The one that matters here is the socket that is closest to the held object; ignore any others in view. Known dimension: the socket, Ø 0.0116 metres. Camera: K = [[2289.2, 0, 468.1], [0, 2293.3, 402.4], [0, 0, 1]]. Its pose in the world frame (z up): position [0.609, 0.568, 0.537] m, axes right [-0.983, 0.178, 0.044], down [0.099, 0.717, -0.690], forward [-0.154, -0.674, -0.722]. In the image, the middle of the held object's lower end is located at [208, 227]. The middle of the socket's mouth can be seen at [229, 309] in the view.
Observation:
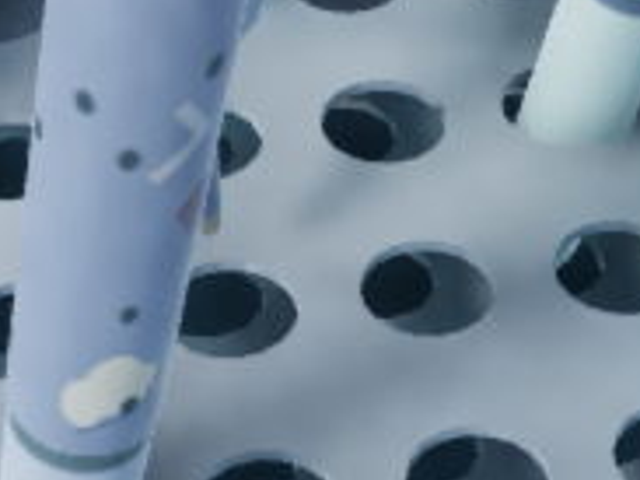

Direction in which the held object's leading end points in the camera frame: [0.22, 0.72, 0.66]
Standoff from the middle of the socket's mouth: 5.8 mm
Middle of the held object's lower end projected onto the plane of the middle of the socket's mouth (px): [211, 278]
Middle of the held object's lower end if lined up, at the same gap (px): [227, 258]
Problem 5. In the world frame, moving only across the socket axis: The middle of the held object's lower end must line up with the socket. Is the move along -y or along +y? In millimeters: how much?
4.0 mm +y
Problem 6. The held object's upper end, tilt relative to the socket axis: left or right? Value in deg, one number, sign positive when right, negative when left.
-15
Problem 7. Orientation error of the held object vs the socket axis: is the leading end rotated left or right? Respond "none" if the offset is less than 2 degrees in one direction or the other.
Right
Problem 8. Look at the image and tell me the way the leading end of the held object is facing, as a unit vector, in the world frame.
[-0.25, 0.10, -0.96]
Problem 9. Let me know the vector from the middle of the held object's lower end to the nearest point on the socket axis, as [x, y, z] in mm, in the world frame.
[-1.1, 4.0, 0.0]
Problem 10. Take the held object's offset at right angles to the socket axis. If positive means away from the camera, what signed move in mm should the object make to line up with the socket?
-3.9 mm
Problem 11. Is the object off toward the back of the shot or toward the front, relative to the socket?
Toward the back
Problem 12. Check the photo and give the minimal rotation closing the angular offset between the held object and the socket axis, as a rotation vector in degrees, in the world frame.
[-6, -14, 0]
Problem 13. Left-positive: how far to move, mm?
-1.4 mm
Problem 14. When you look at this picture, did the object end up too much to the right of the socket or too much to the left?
left
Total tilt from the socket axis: 16 degrees
